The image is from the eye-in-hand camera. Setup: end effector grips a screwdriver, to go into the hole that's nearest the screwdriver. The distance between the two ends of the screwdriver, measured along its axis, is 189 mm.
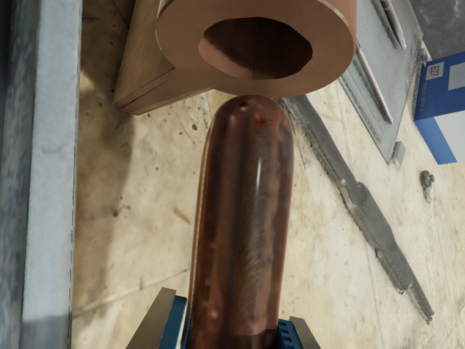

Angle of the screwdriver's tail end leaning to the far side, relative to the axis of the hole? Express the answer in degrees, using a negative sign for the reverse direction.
1

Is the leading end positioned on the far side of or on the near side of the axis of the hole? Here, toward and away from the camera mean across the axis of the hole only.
Far side

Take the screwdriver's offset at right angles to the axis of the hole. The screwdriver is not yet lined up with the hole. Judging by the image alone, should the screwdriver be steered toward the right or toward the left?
Toward the left

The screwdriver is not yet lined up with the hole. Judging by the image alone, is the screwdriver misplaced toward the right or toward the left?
Toward the right

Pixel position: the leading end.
(253, 101)

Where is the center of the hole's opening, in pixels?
(254, 52)

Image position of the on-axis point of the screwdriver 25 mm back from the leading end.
(244, 185)

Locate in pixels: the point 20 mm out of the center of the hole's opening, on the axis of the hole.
(247, 123)

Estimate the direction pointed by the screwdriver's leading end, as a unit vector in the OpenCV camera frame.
[0.09, -0.94, 0.32]

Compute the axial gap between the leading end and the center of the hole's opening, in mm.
6.0

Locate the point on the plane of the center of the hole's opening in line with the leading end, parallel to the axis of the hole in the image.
(255, 82)

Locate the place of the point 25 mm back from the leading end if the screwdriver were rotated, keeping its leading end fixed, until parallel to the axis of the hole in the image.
(245, 185)
